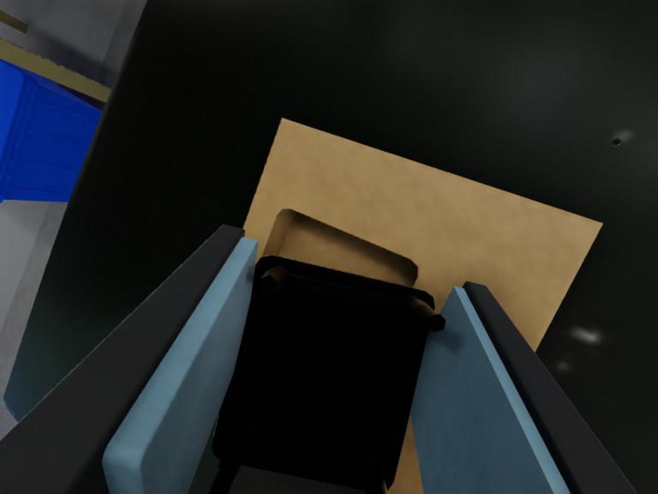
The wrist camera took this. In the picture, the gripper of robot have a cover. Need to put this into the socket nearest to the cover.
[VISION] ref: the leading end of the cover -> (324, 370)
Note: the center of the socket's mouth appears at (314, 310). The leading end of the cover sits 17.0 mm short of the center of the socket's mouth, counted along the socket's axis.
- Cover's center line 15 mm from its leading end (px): (326, 404)
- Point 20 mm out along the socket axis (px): (280, 328)
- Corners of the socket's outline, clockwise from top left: (280, 203), (423, 264), (351, 424), (228, 346)
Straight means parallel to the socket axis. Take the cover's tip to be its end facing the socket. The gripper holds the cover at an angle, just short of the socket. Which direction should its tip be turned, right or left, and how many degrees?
Right, 21.9 degrees
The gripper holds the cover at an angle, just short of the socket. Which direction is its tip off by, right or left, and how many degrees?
Left, 21.9 degrees
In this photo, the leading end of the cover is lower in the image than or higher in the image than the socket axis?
Lower
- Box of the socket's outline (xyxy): [228, 203, 423, 424]
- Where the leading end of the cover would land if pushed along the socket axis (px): (346, 345)
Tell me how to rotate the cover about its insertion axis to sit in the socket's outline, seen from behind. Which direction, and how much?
Clockwise, 9.4 degrees
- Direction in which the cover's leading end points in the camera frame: [-0.04, 0.00, 1.00]
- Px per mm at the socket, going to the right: 3.3
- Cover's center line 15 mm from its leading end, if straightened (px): (294, 403)
